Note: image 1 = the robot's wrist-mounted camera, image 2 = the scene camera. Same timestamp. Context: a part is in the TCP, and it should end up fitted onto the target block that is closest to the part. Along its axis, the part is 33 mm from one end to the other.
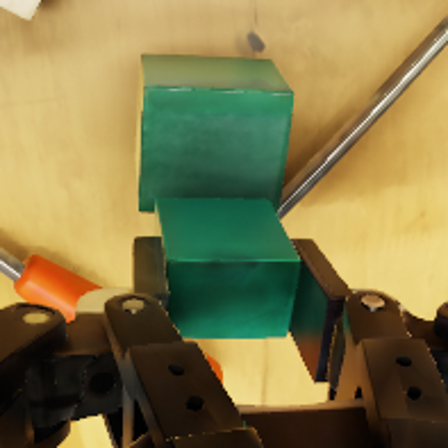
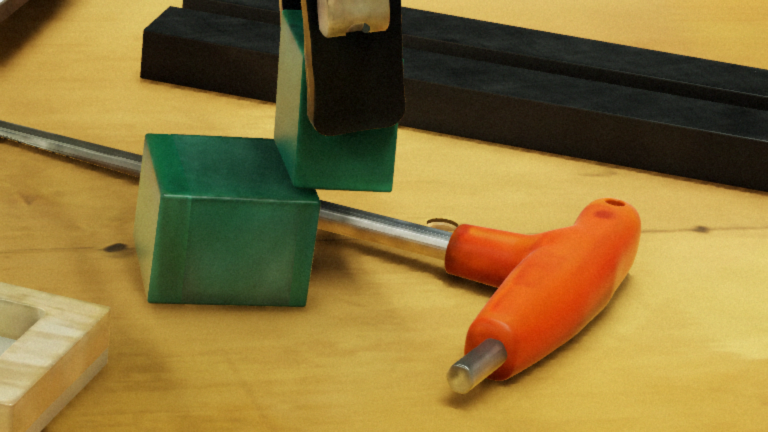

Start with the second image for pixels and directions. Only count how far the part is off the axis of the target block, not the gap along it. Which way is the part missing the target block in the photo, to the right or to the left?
It's missing it to the right.
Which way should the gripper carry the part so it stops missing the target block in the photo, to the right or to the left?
It should carry it to the left.
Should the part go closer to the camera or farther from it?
Closer
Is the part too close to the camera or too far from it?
Too far
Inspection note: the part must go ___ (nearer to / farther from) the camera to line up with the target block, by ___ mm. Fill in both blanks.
Nearer to, 5.0 mm
